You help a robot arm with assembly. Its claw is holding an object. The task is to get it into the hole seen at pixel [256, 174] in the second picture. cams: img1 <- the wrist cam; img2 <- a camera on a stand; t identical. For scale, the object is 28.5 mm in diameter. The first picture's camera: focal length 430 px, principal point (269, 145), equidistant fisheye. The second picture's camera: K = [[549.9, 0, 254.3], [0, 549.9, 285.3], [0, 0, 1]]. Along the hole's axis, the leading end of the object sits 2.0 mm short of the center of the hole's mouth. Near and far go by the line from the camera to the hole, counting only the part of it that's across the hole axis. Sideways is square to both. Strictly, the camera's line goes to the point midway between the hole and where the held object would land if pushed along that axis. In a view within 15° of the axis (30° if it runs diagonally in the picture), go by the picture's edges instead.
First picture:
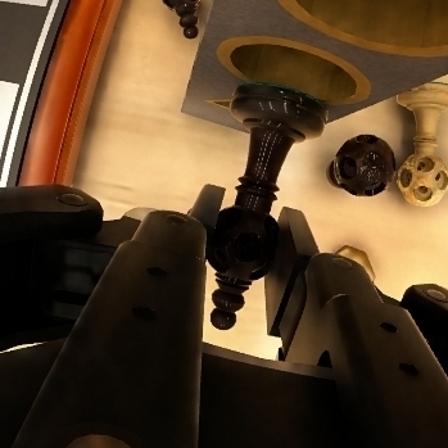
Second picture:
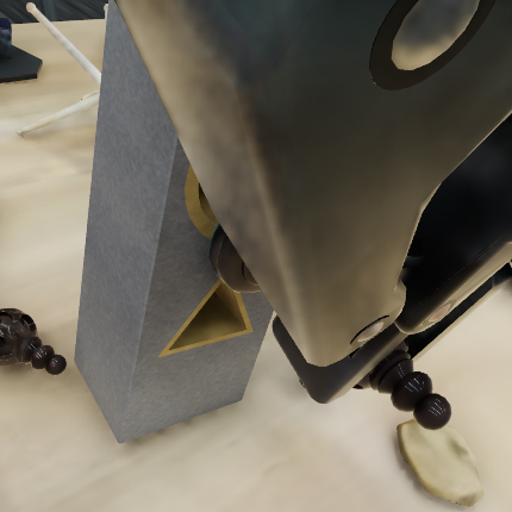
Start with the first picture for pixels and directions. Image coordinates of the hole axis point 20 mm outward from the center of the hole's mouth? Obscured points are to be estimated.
(272, 150)

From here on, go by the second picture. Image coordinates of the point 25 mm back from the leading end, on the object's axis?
(309, 292)

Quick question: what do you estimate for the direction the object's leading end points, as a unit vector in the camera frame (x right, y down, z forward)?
[-0.55, -0.61, 0.58]

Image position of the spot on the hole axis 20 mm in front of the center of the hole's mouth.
(305, 216)

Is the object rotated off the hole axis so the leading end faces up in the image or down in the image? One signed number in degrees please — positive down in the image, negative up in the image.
-0.8

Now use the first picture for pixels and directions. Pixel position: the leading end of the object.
(282, 99)

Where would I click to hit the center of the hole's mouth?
(292, 74)

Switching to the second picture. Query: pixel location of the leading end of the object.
(252, 234)

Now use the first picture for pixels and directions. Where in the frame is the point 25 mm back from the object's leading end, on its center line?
(259, 183)

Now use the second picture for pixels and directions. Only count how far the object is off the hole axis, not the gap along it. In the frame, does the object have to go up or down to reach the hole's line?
It has to go up in the frame.

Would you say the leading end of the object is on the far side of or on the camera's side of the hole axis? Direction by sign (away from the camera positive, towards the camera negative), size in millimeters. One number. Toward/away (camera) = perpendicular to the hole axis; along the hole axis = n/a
12.4

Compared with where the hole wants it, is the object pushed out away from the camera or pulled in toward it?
Pushed out

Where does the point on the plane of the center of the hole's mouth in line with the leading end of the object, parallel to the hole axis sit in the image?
(248, 230)

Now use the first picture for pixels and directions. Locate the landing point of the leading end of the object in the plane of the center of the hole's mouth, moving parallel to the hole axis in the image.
(284, 93)

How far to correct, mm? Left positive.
-0.9 mm

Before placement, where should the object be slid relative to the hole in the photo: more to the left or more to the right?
It should be slid more to the right.
